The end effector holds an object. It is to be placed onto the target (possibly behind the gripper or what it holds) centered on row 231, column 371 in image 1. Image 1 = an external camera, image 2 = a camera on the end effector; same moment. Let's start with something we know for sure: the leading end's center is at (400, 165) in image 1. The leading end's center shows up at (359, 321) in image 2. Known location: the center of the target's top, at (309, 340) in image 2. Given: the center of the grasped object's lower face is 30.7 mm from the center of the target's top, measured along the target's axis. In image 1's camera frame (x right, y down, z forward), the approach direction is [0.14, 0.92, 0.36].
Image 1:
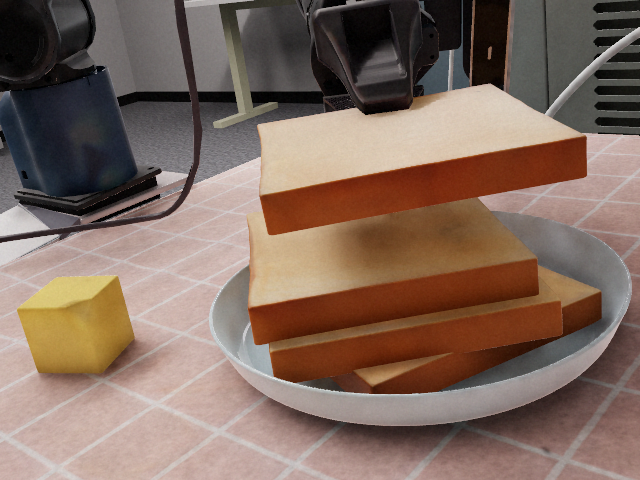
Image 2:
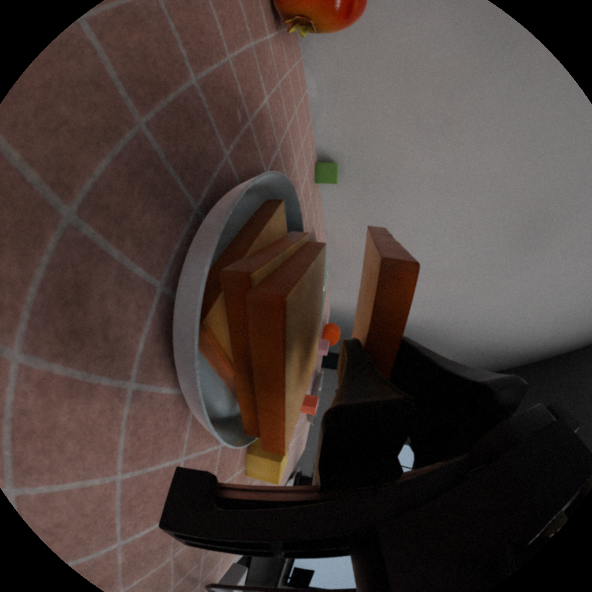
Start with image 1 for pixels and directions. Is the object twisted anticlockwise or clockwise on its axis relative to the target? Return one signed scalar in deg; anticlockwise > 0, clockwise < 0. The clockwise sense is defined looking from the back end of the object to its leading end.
-0.7
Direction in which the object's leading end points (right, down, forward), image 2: [-0.97, -0.13, 0.20]
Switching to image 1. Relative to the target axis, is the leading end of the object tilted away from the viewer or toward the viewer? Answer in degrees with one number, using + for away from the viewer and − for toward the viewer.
+0.5
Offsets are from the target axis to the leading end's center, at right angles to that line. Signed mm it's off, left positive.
-15 mm
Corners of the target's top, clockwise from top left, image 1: (246, 212), (460, 176), (542, 257), (247, 309)
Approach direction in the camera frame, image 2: [-0.97, -0.12, 0.21]
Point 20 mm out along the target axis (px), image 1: (366, 188)
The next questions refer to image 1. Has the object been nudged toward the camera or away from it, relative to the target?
Toward it
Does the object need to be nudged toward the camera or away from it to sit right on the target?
Away from it
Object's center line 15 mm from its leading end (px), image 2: (381, 324)
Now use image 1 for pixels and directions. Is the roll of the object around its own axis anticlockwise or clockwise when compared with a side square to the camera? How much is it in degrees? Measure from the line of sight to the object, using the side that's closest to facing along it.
Anticlockwise, 8.5°
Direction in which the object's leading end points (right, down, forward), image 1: [0.16, 0.92, 0.36]
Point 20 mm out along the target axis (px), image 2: (339, 345)
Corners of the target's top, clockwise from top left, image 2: (326, 240), (317, 355), (285, 457), (285, 299)
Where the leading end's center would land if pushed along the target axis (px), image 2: (313, 314)
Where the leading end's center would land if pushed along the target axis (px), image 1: (407, 234)
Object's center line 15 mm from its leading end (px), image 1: (395, 129)
